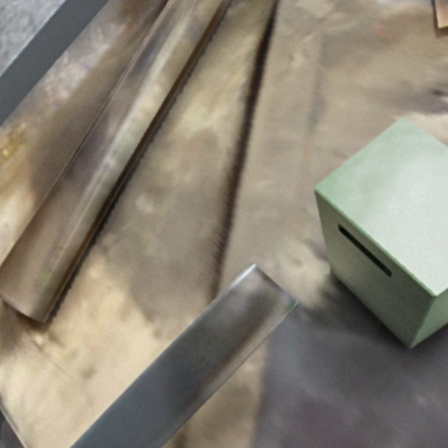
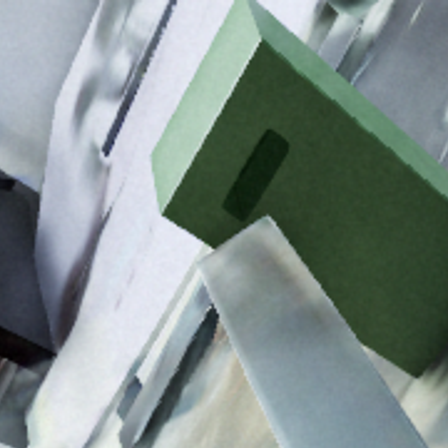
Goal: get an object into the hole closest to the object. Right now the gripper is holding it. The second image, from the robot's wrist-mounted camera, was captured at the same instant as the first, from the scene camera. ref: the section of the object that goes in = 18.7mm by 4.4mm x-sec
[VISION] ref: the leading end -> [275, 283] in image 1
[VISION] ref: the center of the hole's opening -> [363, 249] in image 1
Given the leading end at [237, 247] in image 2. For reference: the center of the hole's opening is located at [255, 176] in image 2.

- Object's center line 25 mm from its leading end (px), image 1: [215, 343]
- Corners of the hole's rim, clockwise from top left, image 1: [337, 222], [392, 272], [391, 278], [338, 230]
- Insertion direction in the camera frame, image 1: [0.76, -0.63, -0.17]
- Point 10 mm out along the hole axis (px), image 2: [262, 198]
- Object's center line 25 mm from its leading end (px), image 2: [270, 304]
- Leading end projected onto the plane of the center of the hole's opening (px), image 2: [223, 191]
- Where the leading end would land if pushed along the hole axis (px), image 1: [345, 228]

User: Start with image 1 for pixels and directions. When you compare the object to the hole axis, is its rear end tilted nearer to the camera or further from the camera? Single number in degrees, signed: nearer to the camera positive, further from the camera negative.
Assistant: -0.8

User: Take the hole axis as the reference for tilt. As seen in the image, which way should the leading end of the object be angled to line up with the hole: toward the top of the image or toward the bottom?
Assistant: bottom

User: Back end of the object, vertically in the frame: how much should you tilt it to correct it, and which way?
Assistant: 8.0°, up

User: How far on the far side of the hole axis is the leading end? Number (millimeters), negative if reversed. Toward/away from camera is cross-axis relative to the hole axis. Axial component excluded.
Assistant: -1.5

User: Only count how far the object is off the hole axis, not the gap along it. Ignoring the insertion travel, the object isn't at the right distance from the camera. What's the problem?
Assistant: It's too close to the camera.

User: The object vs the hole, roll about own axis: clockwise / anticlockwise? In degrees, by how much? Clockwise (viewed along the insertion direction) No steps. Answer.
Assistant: 24.8° clockwise
